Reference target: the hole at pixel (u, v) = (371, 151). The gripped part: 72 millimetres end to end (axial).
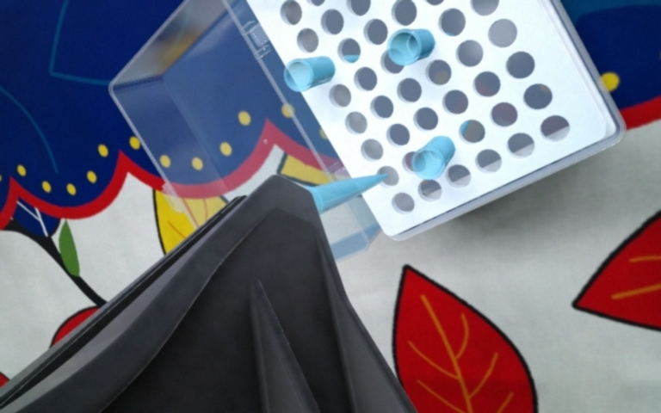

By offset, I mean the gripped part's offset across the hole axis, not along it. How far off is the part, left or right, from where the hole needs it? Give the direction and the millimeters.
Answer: 7.2 mm right
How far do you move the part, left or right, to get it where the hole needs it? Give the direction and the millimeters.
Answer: 7.2 mm left
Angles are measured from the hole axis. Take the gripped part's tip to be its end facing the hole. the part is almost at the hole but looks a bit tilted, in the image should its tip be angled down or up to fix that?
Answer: its tip should be angled up.
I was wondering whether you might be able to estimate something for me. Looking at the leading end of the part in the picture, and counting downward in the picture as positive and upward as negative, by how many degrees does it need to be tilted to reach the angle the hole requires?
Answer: -8.0°
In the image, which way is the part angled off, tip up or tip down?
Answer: Tip down
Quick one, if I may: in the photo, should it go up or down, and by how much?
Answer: Up, 6.1 mm
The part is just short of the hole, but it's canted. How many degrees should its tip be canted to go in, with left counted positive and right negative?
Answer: +4.2°
